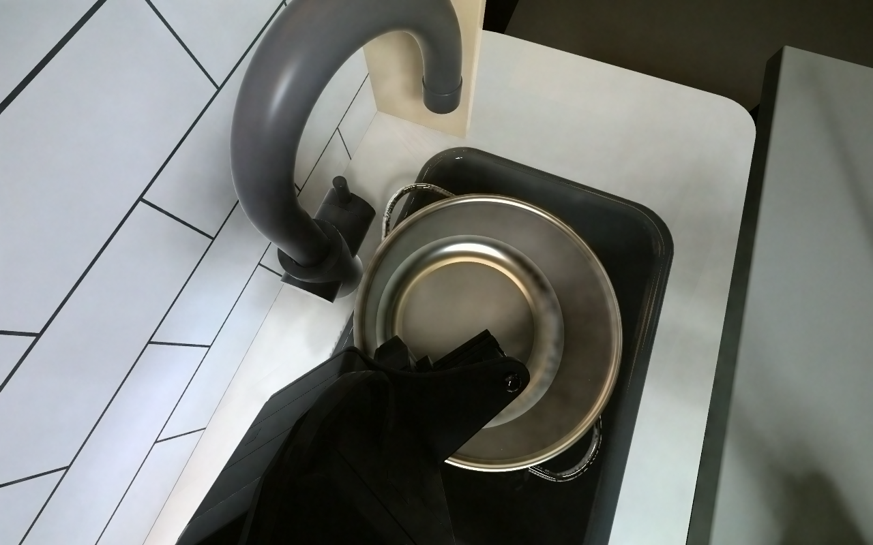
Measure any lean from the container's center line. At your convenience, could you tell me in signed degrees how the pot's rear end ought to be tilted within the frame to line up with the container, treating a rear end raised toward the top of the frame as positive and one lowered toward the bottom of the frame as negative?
+2°
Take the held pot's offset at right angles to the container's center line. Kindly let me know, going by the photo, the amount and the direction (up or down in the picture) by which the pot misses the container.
Up, 2.9 mm
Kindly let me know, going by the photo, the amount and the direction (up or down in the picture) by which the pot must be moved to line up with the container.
Down, 2.9 mm
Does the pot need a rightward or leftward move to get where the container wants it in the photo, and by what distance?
Rightward, 18.1 mm
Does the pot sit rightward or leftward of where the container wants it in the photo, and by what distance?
Leftward, 18.1 mm
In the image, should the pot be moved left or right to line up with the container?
Right
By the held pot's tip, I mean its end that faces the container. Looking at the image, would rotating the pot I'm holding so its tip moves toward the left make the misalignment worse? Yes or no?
Yes
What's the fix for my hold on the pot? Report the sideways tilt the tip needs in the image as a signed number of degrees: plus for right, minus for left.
7°
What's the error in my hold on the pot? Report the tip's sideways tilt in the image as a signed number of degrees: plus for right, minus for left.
-7°
